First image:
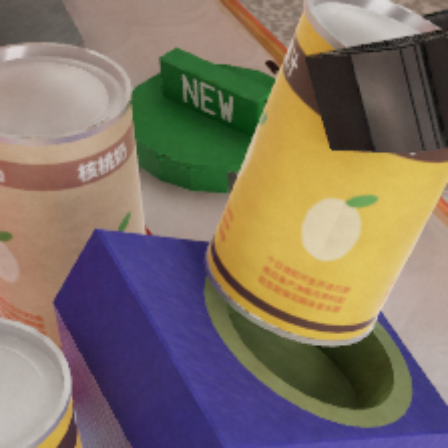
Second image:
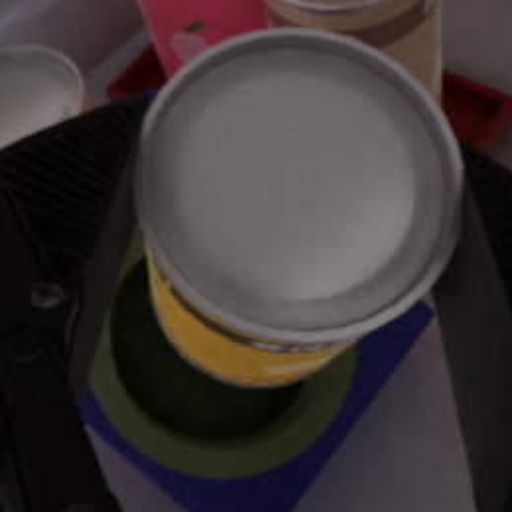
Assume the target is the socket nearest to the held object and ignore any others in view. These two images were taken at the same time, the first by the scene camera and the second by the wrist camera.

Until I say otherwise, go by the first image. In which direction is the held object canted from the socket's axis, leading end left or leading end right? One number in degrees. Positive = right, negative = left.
+9.0
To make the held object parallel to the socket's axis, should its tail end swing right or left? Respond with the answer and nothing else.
Right
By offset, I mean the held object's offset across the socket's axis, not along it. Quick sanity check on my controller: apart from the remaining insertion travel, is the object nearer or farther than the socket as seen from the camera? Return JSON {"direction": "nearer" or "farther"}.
{"direction": "farther"}
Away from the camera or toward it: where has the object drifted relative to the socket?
Away from it
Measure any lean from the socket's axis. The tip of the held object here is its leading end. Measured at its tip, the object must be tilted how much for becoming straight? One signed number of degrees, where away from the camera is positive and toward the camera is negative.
-2.8°
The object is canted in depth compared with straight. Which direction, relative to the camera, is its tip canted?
Away from the camera
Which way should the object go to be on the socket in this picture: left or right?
right
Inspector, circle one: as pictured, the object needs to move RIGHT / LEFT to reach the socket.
Right
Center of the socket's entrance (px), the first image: [313, 337]
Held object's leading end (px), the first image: [292, 286]
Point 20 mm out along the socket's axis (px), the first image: [344, 295]
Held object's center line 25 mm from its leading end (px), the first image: [319, 227]
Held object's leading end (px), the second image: [255, 278]
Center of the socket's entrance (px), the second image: [219, 332]
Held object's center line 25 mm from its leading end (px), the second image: [263, 257]
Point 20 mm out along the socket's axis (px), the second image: [226, 333]
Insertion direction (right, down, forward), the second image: [-0.02, 0.21, 0.98]
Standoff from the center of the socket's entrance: 6 mm
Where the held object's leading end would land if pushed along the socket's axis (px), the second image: [253, 279]
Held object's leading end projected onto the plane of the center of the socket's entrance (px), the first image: [283, 298]
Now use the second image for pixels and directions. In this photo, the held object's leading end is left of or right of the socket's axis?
Right
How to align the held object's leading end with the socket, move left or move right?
Left
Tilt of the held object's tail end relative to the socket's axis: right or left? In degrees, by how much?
2.5° left
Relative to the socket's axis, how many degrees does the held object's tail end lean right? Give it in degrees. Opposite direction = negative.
-2.5
